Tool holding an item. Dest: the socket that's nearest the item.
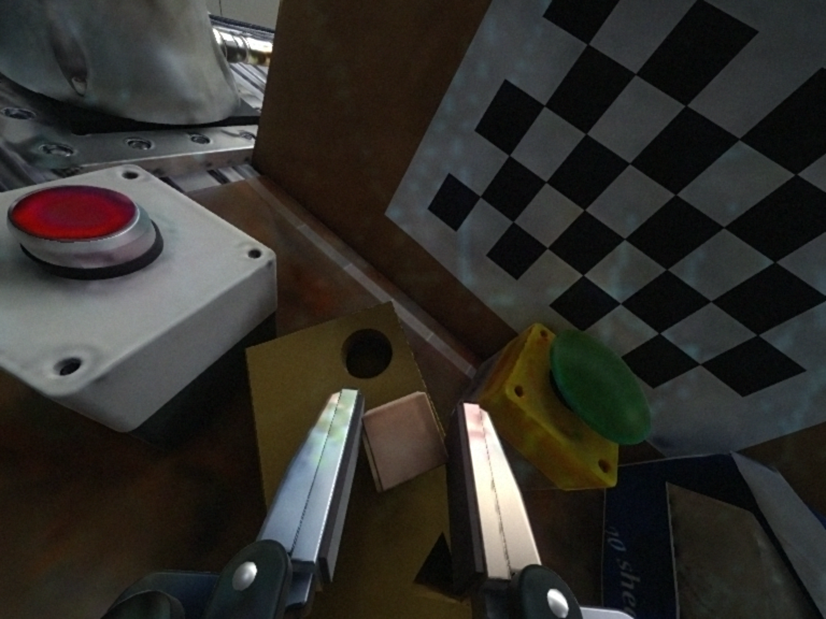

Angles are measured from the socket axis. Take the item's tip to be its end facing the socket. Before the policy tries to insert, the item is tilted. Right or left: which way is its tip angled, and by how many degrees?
Left, 4 degrees
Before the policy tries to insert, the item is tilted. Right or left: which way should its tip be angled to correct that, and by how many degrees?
Right, 4 degrees
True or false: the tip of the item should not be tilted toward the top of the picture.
True
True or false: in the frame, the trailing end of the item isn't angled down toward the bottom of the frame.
False
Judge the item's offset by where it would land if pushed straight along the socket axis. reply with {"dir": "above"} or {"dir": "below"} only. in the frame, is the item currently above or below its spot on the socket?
{"dir": "above"}
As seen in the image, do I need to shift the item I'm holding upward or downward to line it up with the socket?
downward
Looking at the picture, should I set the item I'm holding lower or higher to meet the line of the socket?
lower
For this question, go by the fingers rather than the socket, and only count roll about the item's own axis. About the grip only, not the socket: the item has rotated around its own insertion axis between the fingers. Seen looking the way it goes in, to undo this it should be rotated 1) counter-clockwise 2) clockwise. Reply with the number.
2
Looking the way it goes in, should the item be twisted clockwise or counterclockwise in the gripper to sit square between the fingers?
It should be twisted clockwise in the gripper.
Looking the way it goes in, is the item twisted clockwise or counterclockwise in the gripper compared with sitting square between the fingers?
It's twisted counterclockwise in the gripper.
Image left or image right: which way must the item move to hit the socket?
Image left
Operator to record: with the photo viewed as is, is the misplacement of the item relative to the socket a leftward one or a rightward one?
Rightward
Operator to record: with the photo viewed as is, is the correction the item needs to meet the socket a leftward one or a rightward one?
Leftward
